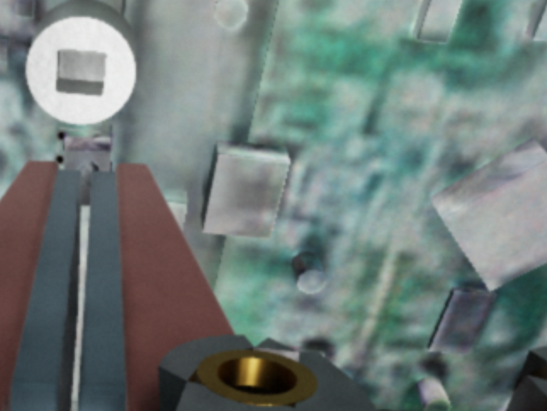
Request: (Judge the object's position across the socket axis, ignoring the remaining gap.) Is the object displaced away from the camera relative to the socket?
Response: Yes
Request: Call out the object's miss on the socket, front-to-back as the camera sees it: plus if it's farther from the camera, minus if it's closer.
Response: +3.1 mm
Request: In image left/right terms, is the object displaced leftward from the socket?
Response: No
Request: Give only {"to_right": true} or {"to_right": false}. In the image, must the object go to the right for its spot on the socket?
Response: {"to_right": false}
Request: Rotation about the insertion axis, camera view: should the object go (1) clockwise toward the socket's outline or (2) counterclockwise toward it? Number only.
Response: 1
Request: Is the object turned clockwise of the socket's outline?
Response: No.
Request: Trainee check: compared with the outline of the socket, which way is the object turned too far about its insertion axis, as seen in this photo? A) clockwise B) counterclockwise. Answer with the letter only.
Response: B
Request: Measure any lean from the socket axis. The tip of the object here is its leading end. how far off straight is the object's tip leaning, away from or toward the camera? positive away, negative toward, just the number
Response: -9°
